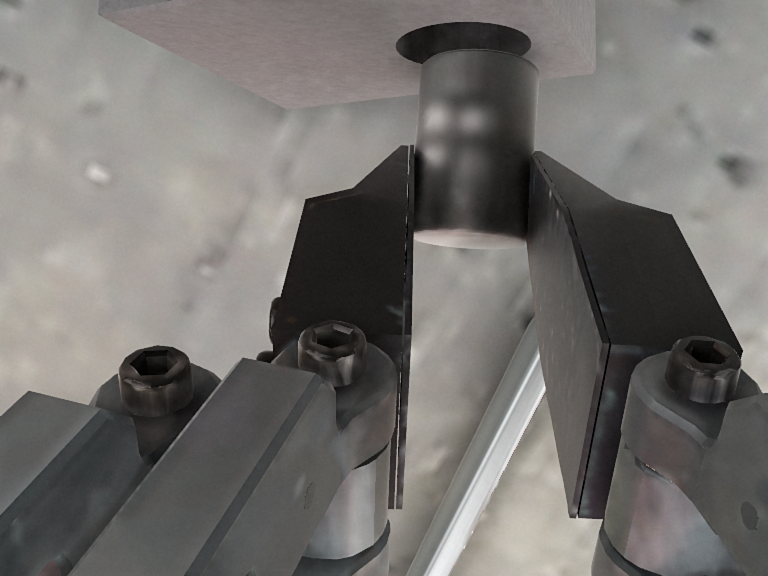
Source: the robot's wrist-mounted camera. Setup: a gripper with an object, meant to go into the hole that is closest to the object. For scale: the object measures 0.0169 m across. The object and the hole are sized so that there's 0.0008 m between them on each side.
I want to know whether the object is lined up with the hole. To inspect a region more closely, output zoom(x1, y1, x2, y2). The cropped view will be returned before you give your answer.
zoom(370, 0, 680, 310)
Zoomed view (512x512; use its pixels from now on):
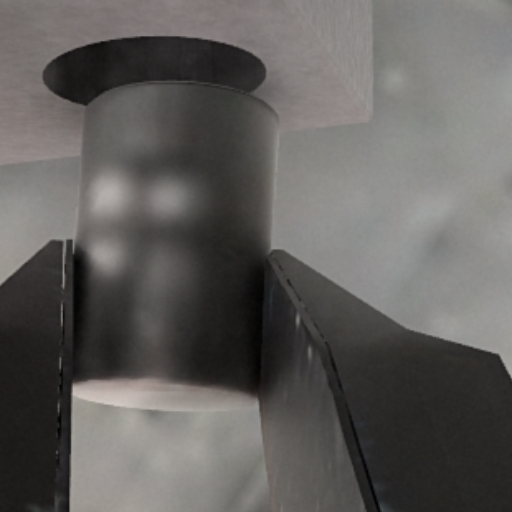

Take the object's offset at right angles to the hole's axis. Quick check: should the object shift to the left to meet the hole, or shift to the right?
It should shift to the left.

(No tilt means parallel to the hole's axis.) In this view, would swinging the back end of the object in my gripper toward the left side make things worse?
Yes
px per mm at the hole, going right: 12.0
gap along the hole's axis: 1.2 mm
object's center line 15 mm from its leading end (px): (169, 281)

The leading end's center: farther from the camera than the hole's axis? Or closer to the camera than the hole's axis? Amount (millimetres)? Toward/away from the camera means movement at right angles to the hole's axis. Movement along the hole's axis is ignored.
5.6 mm farther

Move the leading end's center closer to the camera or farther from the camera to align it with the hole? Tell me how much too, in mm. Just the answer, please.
5.6 mm closer
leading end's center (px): (181, 112)
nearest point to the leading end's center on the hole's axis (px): (153, 91)
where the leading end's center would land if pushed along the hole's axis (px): (181, 98)
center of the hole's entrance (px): (153, 77)
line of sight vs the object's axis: 71 deg
